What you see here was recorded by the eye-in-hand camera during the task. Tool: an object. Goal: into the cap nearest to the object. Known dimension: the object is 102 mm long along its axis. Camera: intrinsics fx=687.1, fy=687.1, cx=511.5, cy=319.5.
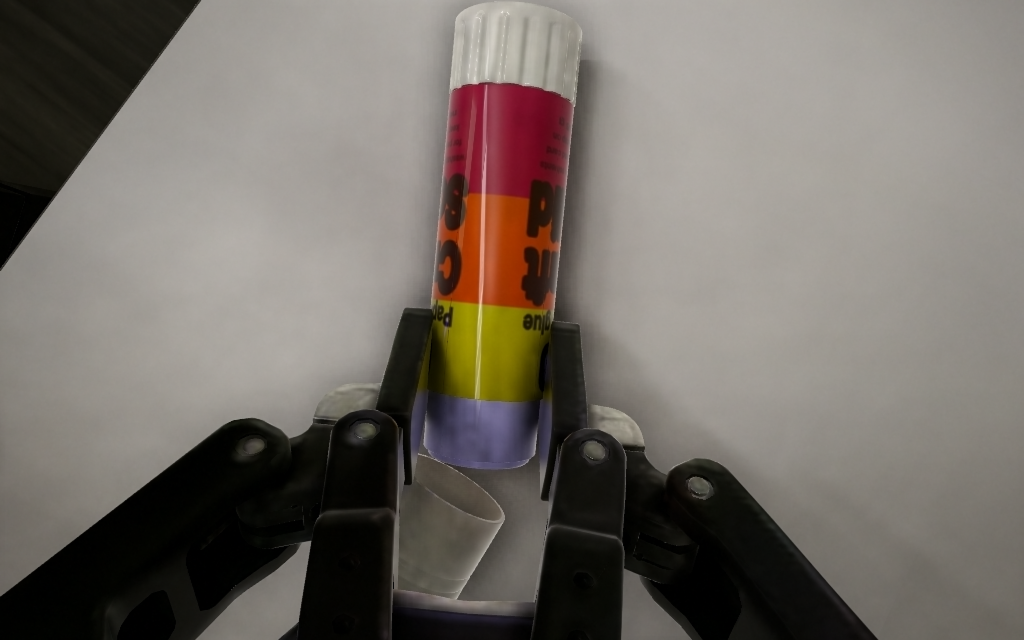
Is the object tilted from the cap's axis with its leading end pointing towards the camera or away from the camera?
Away
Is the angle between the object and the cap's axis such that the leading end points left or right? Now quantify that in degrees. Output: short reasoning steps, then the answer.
Leading end at [478, 456]
50 mm back along its center line: [498, 248]
If it were straight, that would be at [588, 279]
The difference has a component of 92.1 px left
At about 4.2 px/mm, that's 92.1 / 4.2 = 21.9 mm
Its rear end leans asin(21.9 / 50) = 26° that way, so its leading end points right
So: Right, 26°
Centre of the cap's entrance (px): [453, 486]
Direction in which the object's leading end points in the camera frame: [-0.09, 0.99, 0.04]
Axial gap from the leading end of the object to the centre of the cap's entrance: 8.9 mm
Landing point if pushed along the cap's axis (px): [459, 487]
